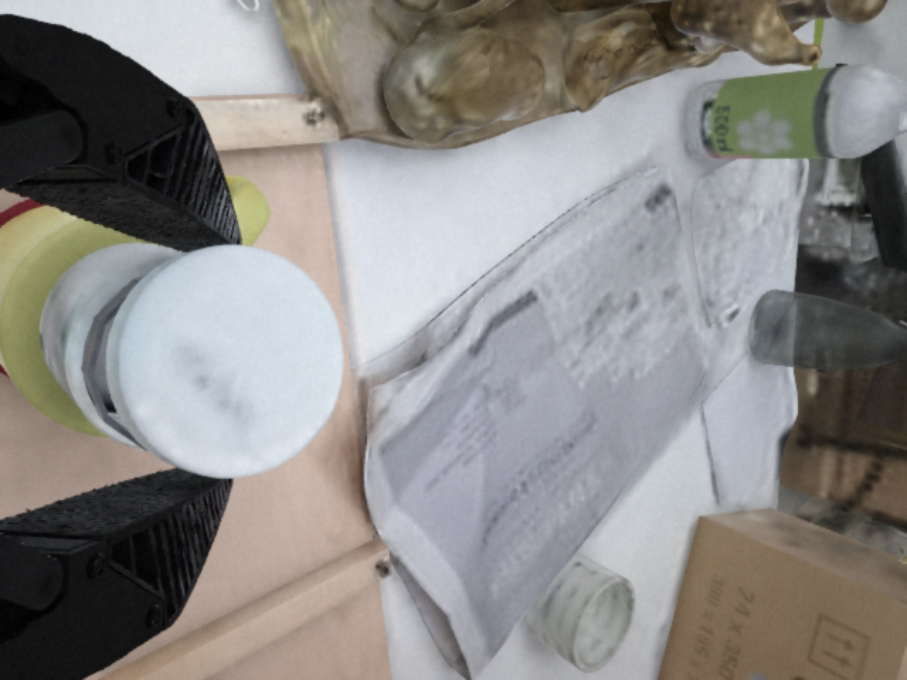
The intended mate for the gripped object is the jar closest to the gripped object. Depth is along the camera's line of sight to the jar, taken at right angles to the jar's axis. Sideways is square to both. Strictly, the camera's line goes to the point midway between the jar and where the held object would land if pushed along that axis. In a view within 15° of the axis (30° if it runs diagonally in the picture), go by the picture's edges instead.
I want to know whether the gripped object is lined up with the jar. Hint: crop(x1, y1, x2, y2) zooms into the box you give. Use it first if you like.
crop(0, 200, 400, 600)
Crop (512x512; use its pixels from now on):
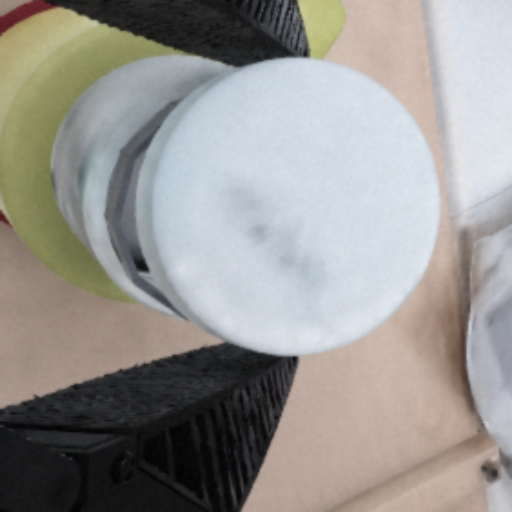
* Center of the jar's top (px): [248, 209]
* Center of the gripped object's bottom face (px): [292, 205]
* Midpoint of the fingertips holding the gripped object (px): [295, 205]
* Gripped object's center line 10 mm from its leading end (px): [313, 206]
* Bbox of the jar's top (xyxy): [113, 88, 362, 324]
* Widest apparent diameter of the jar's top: 253 px
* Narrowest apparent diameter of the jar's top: 227 px
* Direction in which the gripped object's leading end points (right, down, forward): [-0.67, 0.01, 0.74]
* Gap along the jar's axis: 14 mm
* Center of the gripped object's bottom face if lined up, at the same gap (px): [273, 224]
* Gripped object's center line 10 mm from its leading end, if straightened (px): [312, 216]
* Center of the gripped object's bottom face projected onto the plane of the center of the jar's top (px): [267, 191]
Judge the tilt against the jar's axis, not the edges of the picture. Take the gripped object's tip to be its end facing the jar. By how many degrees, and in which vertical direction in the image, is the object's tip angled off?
11° down
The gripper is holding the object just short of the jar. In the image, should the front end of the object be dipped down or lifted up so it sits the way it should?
up
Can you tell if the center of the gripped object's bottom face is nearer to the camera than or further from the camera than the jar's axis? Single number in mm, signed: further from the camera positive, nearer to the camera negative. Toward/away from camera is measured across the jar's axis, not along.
1
